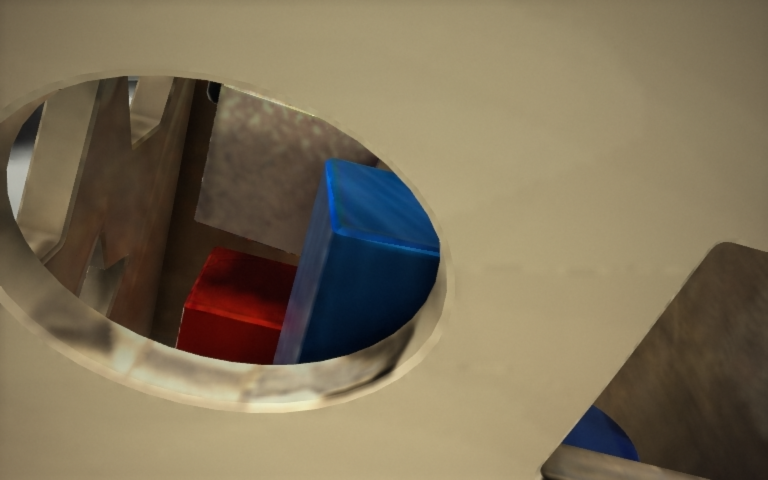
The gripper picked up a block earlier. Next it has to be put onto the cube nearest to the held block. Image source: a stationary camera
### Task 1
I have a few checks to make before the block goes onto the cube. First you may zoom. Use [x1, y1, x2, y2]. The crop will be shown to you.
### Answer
[60, 90, 410, 440]
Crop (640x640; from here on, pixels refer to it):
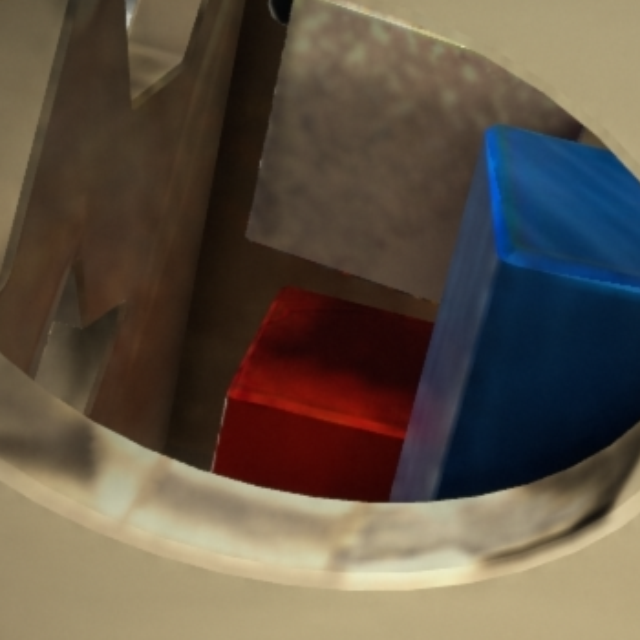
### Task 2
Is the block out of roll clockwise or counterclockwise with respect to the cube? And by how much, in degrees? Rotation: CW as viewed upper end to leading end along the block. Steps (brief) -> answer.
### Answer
Across its leading end, its midline runs from (288, 191) to (536, 274)
Matched to the cube, that would run from (284, 197) to (537, 268)
So it's rolled about 7° clockwise
So: 7 degrees clockwise
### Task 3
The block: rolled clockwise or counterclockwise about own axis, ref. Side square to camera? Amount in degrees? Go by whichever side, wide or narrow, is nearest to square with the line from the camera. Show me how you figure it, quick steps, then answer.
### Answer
Across its leading end, its midline runs from (288, 191) to (536, 274)
Square to the camera, that would run from (283, 197) to (537, 267)
So it's rolled about 7° clockwise
So: 7 degrees clockwise
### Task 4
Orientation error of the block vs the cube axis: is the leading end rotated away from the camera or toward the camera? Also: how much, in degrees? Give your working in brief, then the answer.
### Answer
Leading end at (412, 233)
20 mm back along its center line: (458, 68)
If it were straight, that would be at (455, 64)
The difference has a component of 3.2 px toward the camera
At about 2.39 px/mm, that's 3.2 / 2.39 = 1.3 mm
Its upper end leans asin(1.3 / 20) = 4° that way, so its leading end points away from the camera
So: 4 degrees away
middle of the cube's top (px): (378, 360)
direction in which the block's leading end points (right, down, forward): [-0.30, 0.85, 0.43]
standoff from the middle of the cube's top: 16.7 mm
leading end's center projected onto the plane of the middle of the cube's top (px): (380, 361)
